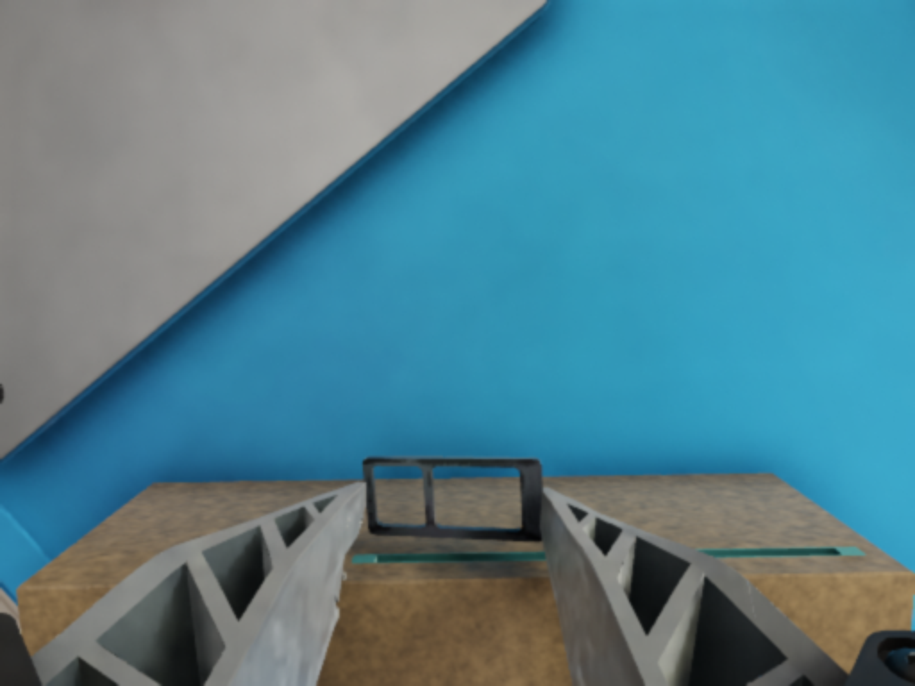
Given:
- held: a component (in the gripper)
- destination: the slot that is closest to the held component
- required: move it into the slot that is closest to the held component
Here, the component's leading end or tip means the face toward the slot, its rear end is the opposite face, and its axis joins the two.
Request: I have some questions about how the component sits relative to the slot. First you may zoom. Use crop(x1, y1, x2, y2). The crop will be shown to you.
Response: crop(330, 300, 710, 680)
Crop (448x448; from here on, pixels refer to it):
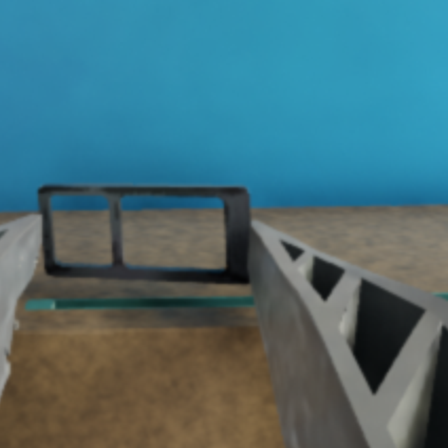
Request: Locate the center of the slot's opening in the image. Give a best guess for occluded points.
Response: (162, 302)
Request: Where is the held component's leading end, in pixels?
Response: (147, 278)
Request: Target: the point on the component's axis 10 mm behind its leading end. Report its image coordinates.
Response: (146, 213)
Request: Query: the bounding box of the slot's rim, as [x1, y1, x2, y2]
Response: [51, 296, 272, 308]
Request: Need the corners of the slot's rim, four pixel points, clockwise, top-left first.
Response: (54, 300), (270, 296), (272, 305), (51, 308)
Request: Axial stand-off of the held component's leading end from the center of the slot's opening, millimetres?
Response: 3.9 mm
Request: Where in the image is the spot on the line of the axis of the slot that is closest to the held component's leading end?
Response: (161, 277)
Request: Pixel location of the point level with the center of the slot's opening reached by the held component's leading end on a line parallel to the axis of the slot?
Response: (147, 304)
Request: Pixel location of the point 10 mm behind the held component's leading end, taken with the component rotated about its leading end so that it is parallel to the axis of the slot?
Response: (146, 213)
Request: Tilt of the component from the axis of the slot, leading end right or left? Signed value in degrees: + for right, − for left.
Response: 0
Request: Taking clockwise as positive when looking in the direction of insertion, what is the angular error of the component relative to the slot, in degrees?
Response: 8°
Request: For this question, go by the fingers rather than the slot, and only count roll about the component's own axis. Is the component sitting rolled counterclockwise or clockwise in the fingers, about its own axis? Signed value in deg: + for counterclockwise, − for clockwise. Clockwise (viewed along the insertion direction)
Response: -7
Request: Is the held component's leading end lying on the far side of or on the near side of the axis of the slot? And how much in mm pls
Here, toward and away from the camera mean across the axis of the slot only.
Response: 0.5 mm to the near side
